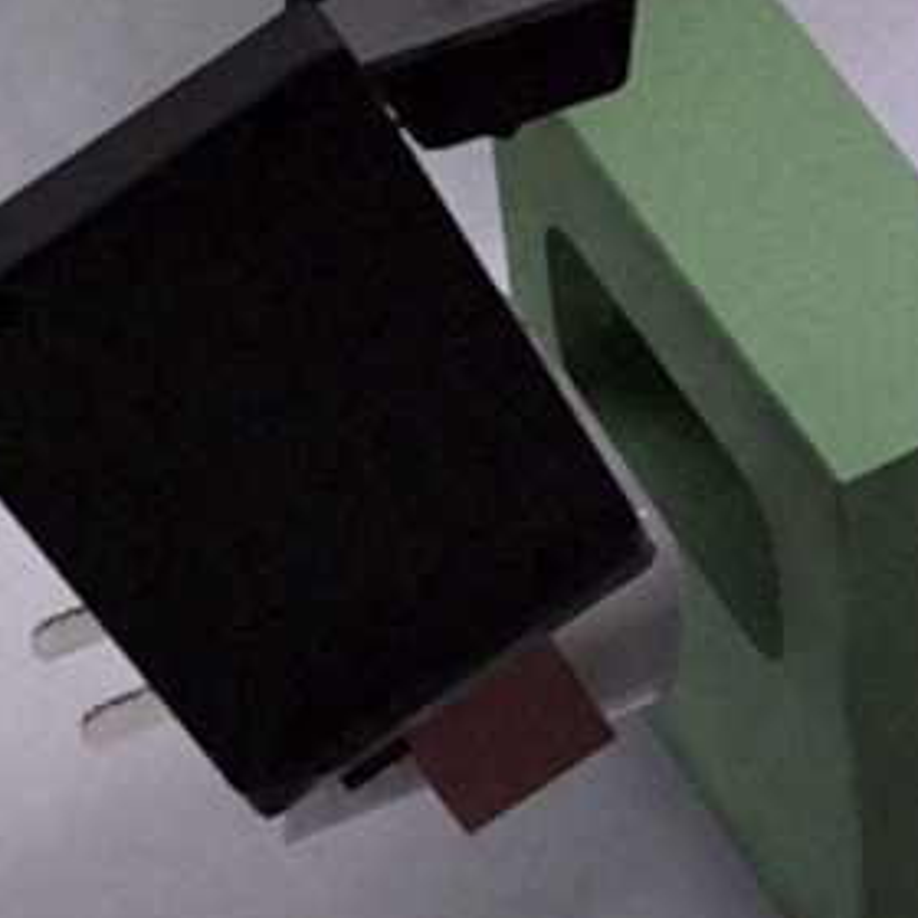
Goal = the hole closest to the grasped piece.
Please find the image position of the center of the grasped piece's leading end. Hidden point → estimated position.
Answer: (589, 481)

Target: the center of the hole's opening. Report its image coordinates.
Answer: (662, 443)

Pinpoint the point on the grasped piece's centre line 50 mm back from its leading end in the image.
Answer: (176, 646)

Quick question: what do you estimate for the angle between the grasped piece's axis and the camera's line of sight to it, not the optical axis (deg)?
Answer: 72 degrees

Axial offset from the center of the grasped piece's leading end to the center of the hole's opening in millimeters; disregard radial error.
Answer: 9 mm

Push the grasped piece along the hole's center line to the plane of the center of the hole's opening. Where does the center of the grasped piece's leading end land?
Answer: (662, 446)

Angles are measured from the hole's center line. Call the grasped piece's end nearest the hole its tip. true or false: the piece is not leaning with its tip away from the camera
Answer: false

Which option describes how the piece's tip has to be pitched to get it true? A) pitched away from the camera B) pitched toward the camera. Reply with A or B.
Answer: B

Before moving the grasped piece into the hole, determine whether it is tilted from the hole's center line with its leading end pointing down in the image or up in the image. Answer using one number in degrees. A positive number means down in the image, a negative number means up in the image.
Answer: 4

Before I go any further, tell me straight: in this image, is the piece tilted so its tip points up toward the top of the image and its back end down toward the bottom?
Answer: No

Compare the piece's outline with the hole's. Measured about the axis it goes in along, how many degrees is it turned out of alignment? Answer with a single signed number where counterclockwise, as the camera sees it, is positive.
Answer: -2 degrees

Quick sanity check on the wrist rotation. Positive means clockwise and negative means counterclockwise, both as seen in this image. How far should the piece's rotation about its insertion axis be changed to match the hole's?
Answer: -2°
